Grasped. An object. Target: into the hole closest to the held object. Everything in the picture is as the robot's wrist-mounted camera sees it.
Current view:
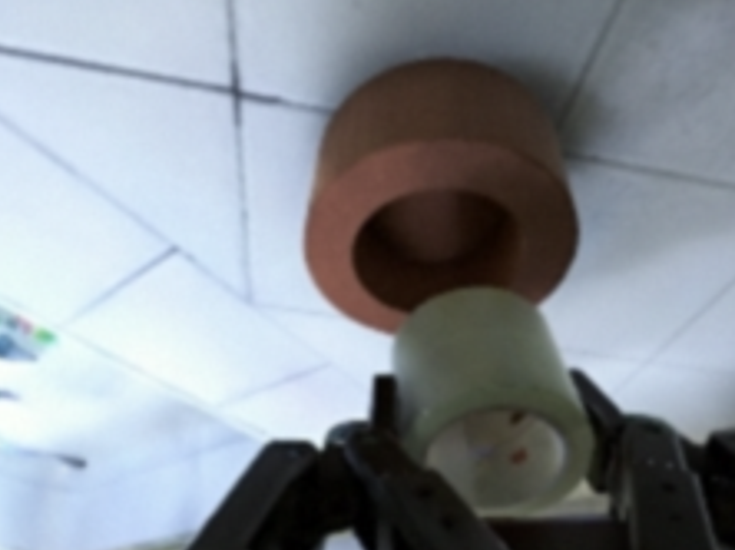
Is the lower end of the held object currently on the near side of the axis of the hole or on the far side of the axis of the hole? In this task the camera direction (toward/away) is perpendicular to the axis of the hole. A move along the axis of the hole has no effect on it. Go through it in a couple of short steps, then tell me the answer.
Leading end at (470,357), hole at (437,260)
Gap along the axis ≈ 21.3 mm
Pushed straight in, it lands at (466,310)
Its miss has a component of 51.8 px to the far side
Scale that way ≈ 1.93 px/mm
Offset = 51.8 / 1.93 = 26.8 mm
So: far side
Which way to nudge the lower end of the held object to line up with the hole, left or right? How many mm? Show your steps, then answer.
Leading end at (470,357), hole at (437,260)
Gap along the axis ≈ 21.3 mm
Pushed straight in, it lands at (466,310)
Its miss has a component of 26.6 px right
Scale that way ≈ 2.87 px/mm
Offset = 26.6 / 2.87 = 9.3 mm
So: 9.3 mm left
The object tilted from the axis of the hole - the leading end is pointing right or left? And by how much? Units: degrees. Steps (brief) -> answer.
Leading end at (470,357)
30 mm back along its center line: (483,417)
If it were straight, that would be at (476,435)
The difference has a component of 7.9 px right
At about 3.28 px/mm, that's 7.9 / 3.28 = 2.4 mm
Its back end leans asin(2.4 / 30) = 5° that way, so its leading end points left
So: 5° left
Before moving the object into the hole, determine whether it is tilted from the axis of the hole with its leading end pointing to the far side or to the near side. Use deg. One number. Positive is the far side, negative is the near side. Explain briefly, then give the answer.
If it were straight, the object would be seen about 55° from end-on
It's seen about 38° from end-on
Its back end leans 55 - 38 = 17° to the near side, so its leading end points to the far side
So: 17
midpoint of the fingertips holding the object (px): (473,395)
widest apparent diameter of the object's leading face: 164 px
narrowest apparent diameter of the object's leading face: 127 px
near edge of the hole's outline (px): (431,188)
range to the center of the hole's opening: 17.7 cm
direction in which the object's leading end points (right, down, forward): [0.01, -0.62, 0.79]
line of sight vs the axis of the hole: 45°
